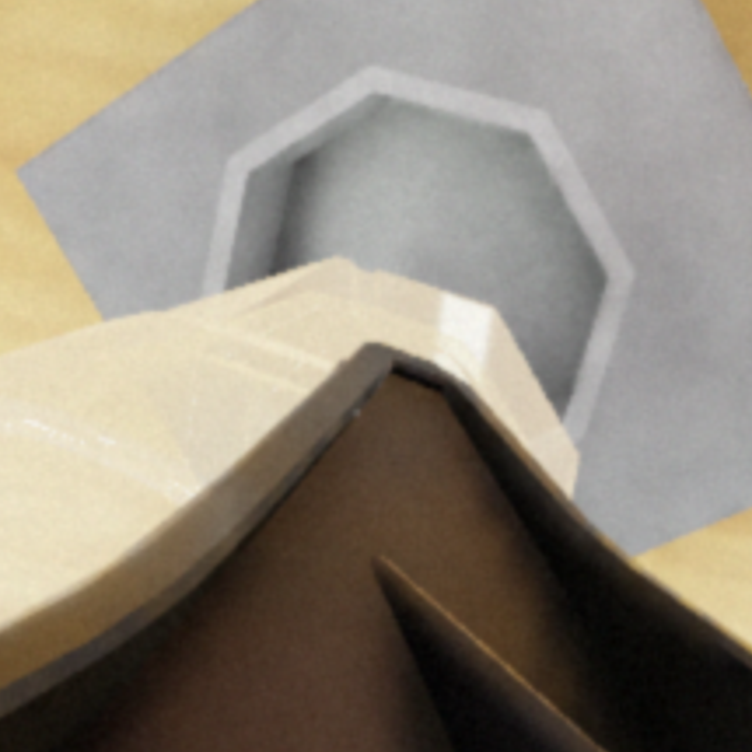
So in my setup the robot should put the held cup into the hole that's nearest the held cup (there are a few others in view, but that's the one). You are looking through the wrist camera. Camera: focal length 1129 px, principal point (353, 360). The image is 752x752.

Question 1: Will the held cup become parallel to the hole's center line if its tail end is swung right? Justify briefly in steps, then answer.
Leading end at (372, 458)
10 mm back along its center line: (350, 482)
If it were straight, that would be at (355, 479)
The difference has a component of 5.1 px left
At about 6.27 px/mm, that's 5.1 / 6.27 = 0.8 mm
Its tail end leans asin(0.8 / 10) = 5° that way, so its leading end points right
So: yes

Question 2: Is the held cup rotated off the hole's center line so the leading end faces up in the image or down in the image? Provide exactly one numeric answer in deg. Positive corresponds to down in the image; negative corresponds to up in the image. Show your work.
Leading end at (372, 458)
10 mm back along its center line: (350, 482)
If it were straight, that would be at (355, 479)
The difference has a component of 4.1 px down in the image
At about 6.11 px/mm, that's 4.1 / 6.11 = 0.7 mm
Its tail end leans asin(0.7 / 10) = 4° that way, so its leading end points up in the image
So: -4

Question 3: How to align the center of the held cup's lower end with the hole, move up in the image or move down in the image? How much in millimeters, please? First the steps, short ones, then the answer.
Leading end at (372, 458), hole at (402, 297)
Gap along the axis ≈ 33.7 mm
Pushed straight in, it lands at (419, 401)
Its miss has a component of 102.9 px down in the image
Scale that way ≈ 5.16 px/mm
Offset = 102.9 / 5.16 = 19.9 mm
So: 19.9 mm up

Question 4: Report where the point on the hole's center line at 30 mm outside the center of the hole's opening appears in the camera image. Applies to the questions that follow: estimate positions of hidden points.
(358, 332)

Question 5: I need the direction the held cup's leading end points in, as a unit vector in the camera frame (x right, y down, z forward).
[0.35, -0.30, 0.89]

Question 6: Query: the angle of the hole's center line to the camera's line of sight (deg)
18
